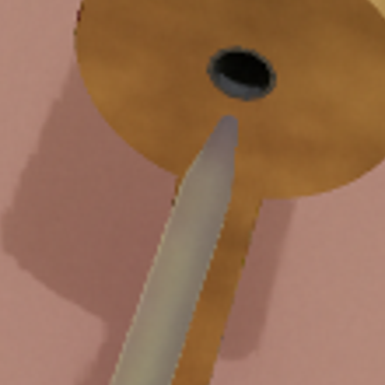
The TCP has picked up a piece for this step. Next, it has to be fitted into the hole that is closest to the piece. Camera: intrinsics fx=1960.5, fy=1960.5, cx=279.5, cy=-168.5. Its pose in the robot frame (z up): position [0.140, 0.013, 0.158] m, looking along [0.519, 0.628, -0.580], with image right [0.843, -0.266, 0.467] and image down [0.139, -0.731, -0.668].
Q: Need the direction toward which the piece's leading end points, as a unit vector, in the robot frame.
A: [0.51, 0.86, 0.03]
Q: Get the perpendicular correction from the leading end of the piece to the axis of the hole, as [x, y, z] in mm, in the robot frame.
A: [-0.7, 0.4, 2.1]
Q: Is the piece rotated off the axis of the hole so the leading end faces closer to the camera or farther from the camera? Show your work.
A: If it were straight, the piece would be seen about 45° from end-on
It's seen about 46° from end-on
Its back end leans 46 - 45 = 1° farther from the camera, so its leading end points closer to the camera
Final answer: Closer
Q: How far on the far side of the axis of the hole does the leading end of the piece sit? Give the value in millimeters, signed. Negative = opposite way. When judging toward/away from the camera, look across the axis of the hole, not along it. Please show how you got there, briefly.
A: Leading end at (229, 121), hole at (241, 74)
Gap along the axis ≈ 3.5 mm
Pushed straight in, it lands at (238, 93)
Its miss has a component of 19.7 px farther from the camera
Scale that way ≈ 8.72 px/mm
Offset = 19.7 / 8.72 = 2.3 mm
Final answer: 2.3
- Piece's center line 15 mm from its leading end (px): (183, 258)
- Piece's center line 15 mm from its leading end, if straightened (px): (186, 255)
